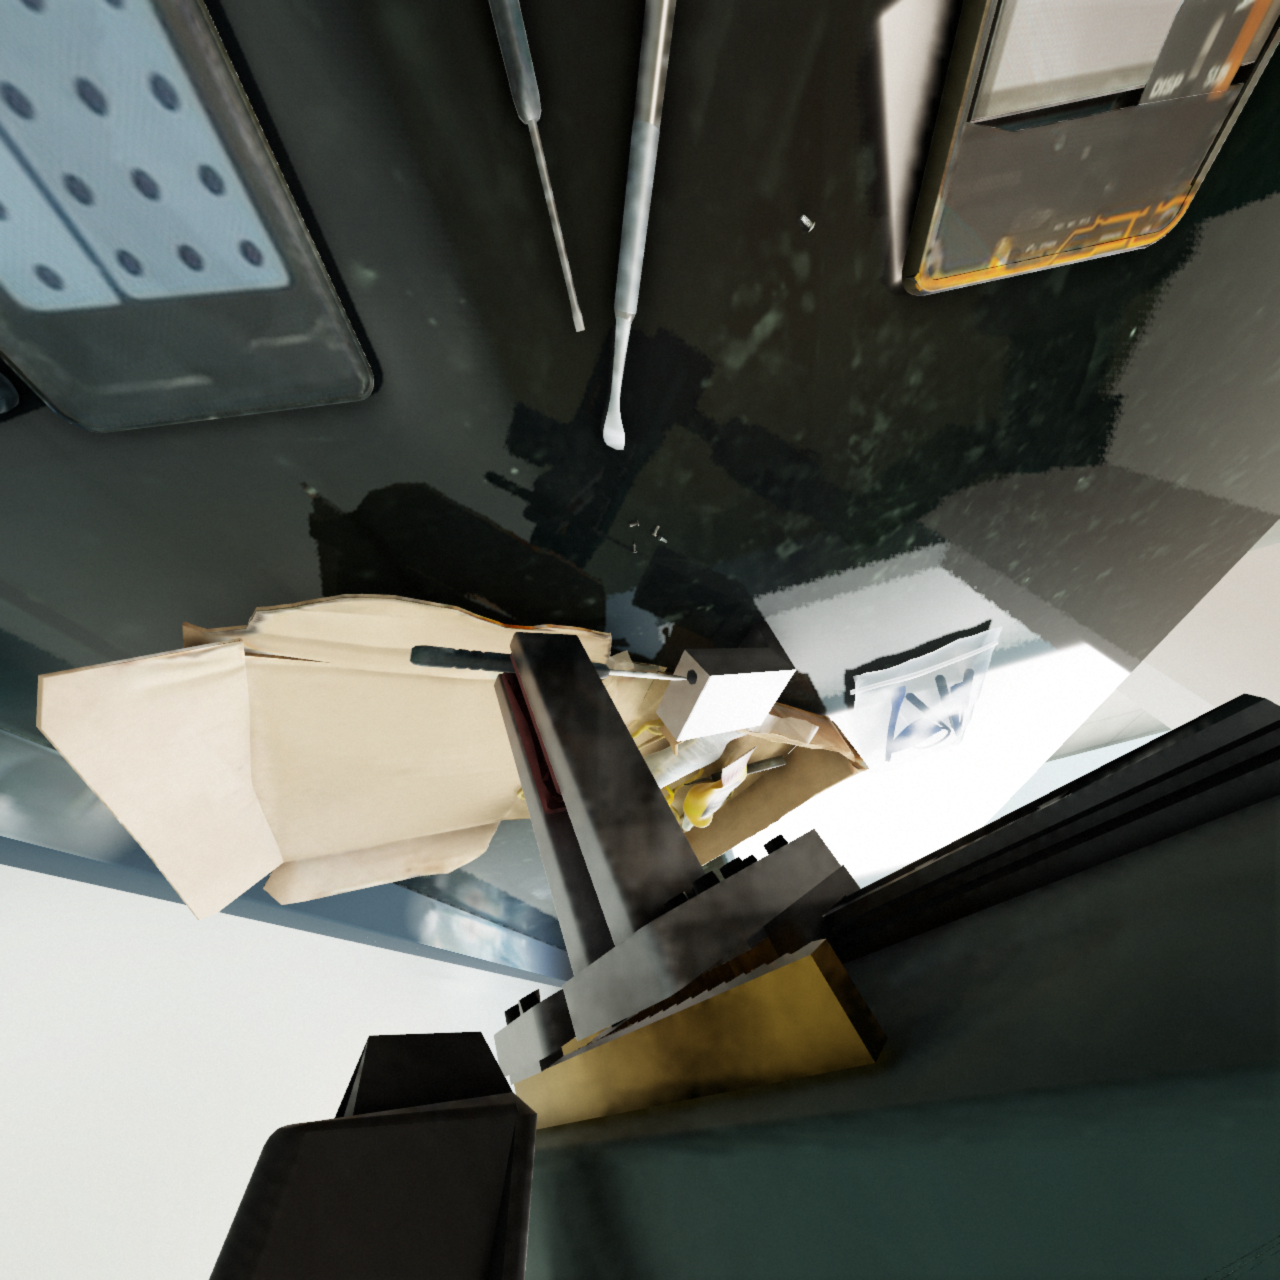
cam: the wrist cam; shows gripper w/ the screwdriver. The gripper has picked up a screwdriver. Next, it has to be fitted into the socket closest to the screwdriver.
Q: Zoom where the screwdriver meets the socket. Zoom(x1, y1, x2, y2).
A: zoom(610, 630, 730, 750)
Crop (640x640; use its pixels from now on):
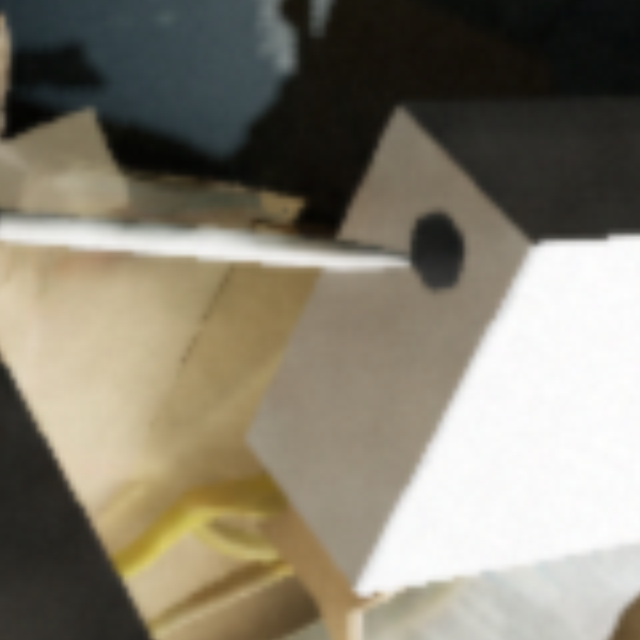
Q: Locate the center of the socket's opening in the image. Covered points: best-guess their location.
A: [436, 251]
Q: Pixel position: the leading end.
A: [405, 259]
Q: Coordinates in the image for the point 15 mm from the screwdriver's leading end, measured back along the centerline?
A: [222, 244]
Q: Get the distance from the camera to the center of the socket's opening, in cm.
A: 13.9 cm
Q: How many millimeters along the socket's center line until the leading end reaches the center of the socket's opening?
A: 3.1 mm
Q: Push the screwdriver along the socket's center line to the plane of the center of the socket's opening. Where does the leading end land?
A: [440, 257]
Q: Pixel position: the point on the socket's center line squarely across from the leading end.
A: [402, 253]
